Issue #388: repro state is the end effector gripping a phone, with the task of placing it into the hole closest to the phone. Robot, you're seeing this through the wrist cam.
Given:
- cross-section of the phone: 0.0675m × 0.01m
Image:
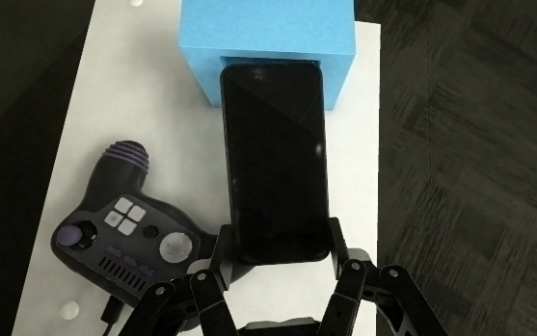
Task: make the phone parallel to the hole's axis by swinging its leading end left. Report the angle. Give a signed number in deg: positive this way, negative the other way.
-4.5

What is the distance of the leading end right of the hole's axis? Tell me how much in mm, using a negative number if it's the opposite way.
0

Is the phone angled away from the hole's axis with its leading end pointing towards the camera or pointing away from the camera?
towards

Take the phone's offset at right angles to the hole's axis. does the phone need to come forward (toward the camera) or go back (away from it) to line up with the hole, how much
back, 12 mm

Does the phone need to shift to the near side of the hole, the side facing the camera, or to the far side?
far

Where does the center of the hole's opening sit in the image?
(271, 64)

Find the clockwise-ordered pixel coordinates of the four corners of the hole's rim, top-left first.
(218, 56), (321, 60), (318, 72), (223, 68)

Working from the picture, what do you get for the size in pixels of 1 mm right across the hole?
1.4

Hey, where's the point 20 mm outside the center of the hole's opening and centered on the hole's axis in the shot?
(271, 90)

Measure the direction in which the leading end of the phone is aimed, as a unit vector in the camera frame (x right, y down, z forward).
[-0.06, -1.00, -0.08]

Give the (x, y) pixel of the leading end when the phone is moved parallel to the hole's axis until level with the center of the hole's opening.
(271, 52)
